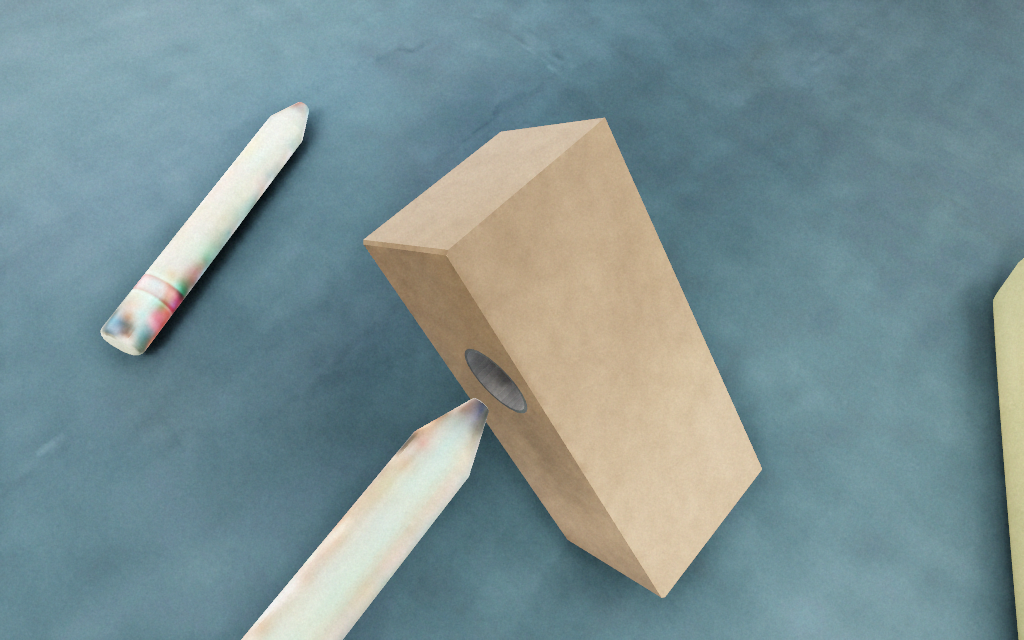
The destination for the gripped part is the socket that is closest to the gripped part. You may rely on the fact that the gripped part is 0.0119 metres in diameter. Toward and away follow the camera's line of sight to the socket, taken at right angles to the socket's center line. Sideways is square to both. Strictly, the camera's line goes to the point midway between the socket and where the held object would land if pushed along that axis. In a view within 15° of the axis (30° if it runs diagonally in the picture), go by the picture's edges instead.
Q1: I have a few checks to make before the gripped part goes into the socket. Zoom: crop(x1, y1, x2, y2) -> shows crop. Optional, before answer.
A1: crop(240, 250, 630, 640)
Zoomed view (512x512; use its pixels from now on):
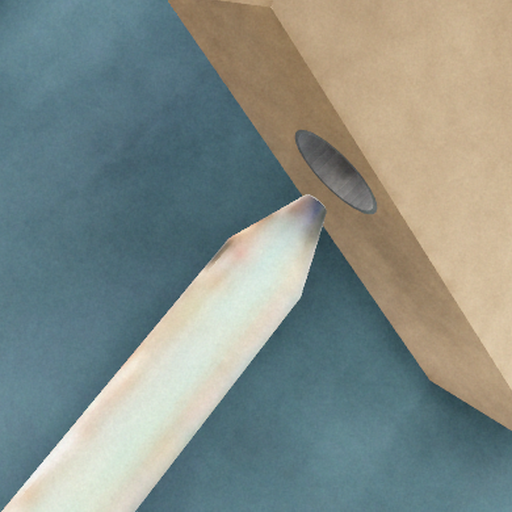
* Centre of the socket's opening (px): (335, 172)
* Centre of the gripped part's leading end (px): (317, 202)
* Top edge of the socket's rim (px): (299, 135)
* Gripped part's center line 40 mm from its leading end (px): (109, 460)
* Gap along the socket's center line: 3.9 mm
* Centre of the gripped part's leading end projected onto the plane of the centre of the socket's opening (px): (337, 182)
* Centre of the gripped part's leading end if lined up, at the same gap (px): (314, 192)

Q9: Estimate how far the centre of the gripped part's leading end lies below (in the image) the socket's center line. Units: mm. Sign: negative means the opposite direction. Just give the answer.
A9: 1.1

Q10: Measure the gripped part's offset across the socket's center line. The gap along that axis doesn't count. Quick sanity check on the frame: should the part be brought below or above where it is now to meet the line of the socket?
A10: Above

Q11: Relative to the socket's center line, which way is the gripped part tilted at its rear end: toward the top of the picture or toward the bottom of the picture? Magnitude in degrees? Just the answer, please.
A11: Down, 7°

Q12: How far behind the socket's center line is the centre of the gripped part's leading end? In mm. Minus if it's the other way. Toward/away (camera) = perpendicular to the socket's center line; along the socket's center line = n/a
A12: 2.4

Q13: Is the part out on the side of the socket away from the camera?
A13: Yes
